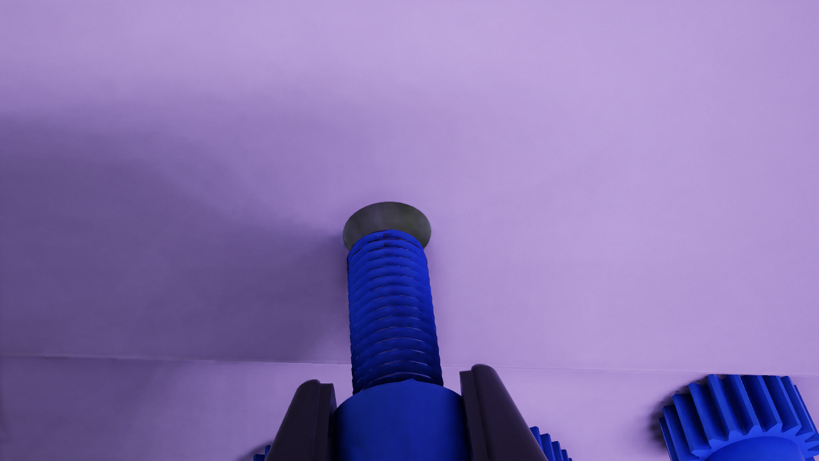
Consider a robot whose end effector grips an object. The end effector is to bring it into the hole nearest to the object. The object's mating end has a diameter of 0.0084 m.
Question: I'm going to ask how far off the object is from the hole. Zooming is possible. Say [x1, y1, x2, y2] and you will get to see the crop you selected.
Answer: [190, 81, 570, 461]
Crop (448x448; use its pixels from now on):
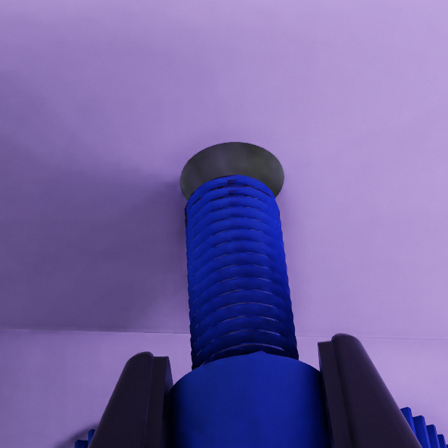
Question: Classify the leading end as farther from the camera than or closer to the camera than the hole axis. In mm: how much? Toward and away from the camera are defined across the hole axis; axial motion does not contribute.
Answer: farther, 1.9 mm
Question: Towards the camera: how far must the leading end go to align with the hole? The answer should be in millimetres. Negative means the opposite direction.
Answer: 1.9
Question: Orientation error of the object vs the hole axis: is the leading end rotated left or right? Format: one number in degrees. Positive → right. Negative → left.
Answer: 0
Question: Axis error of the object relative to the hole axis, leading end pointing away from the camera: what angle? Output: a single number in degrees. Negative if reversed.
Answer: 1
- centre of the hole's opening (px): [232, 181]
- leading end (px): [231, 208]
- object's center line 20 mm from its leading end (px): [249, 400]
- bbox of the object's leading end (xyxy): [184, 174, 278, 241]
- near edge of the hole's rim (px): [229, 143]
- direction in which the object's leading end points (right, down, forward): [-0.08, -0.69, 0.72]
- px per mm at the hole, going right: 11.4
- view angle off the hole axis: 45°
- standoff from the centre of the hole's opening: 1.5 mm
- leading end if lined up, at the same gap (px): [233, 193]
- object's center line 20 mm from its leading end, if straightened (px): [247, 402]
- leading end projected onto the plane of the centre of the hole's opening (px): [230, 196]
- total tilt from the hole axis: 1°
